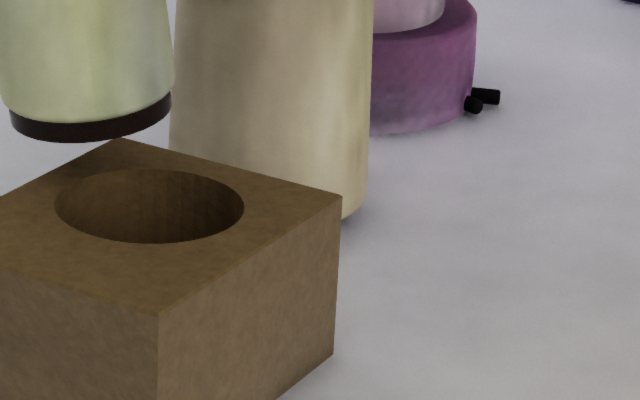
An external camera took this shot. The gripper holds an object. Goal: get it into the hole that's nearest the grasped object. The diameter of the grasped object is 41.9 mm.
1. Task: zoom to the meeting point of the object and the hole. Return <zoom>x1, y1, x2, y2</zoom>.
<zoom>0, 0, 370, 370</zoom>
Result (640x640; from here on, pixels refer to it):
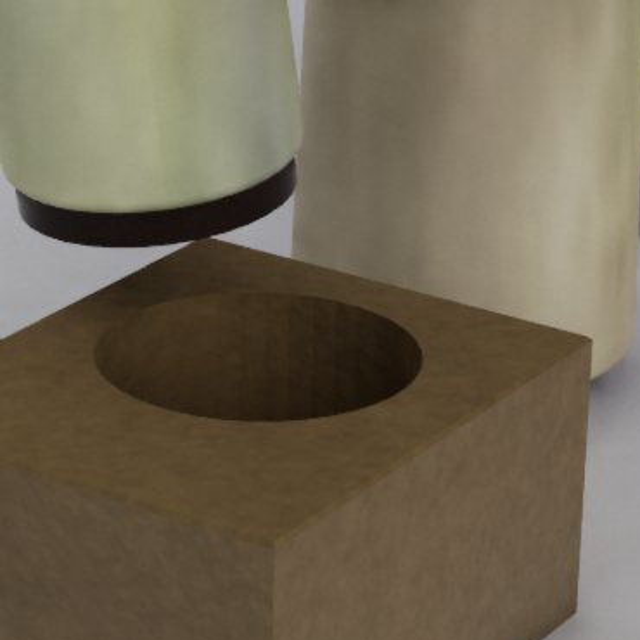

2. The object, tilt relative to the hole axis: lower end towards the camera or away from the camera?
away

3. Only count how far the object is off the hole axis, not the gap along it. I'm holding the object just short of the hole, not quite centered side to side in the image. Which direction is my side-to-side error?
Leftward.

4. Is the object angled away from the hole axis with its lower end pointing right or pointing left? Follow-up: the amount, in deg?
6.7° right

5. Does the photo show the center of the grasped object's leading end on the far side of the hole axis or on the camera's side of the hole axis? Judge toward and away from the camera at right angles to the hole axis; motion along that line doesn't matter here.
far side

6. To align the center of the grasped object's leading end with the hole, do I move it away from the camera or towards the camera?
towards

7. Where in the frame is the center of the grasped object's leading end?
(158, 191)

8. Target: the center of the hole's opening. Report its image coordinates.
(259, 353)

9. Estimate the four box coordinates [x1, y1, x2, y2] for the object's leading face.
[19, 138, 297, 247]

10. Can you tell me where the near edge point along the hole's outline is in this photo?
(260, 421)

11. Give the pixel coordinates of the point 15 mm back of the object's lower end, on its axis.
(145, 90)

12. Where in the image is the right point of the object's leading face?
(297, 178)

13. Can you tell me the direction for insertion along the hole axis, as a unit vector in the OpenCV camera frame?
[-0.05, 0.92, 0.39]

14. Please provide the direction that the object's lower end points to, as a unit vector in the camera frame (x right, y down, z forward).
[0.06, 0.90, 0.43]

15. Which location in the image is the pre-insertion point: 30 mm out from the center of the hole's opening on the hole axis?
(262, 145)

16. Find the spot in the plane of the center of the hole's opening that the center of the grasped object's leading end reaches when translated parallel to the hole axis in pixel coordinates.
(157, 289)

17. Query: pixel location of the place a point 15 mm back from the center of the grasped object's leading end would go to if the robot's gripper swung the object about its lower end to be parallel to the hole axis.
(158, 89)
